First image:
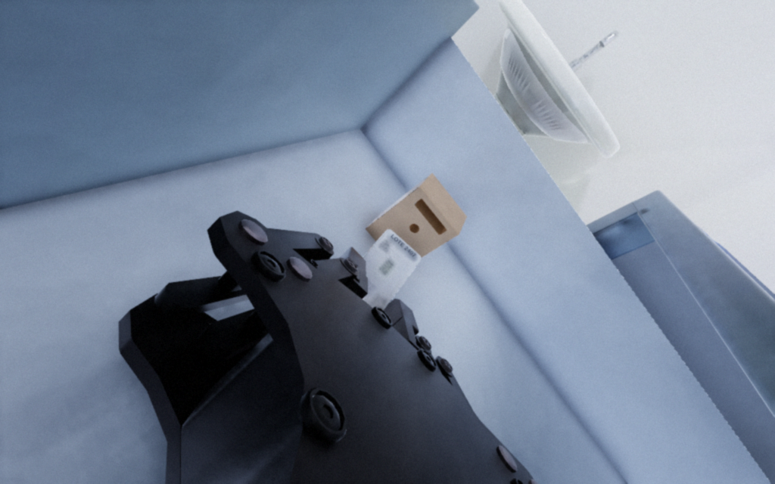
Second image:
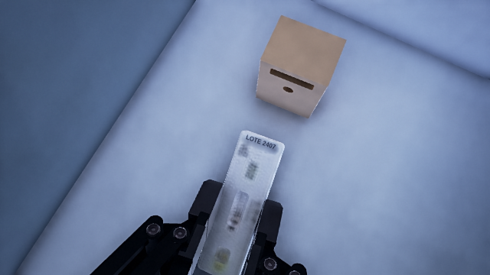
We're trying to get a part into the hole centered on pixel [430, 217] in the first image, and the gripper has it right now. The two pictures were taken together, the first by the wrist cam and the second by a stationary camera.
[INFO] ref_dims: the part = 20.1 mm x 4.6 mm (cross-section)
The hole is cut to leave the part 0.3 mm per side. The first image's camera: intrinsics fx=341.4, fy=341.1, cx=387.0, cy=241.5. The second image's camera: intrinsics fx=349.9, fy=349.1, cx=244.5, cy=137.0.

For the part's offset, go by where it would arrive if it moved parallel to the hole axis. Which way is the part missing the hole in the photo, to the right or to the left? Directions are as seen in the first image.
It's missing it to the left.
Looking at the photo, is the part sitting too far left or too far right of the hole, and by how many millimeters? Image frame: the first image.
Too far left, 4.6 mm
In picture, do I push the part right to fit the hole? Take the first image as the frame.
Yes
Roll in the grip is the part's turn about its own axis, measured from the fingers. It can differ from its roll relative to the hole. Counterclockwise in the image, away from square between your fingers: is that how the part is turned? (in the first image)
Yes
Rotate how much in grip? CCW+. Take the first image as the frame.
-11°
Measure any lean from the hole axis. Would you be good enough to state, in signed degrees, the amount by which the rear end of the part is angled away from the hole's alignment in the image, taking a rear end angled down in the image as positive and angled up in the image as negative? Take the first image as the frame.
+18°
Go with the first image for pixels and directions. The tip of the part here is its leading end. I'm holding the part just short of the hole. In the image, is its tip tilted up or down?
Up
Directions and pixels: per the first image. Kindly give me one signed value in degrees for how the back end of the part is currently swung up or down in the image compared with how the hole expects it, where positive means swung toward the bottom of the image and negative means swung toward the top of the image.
+18°
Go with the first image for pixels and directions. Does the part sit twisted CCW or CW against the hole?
It sits twisted 10° CCW.
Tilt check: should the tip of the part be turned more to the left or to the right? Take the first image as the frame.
left
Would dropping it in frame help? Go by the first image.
No
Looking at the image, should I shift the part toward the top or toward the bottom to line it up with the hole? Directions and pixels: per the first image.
Shift it toward the top of the image.
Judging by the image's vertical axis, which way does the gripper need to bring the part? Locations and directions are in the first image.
Up
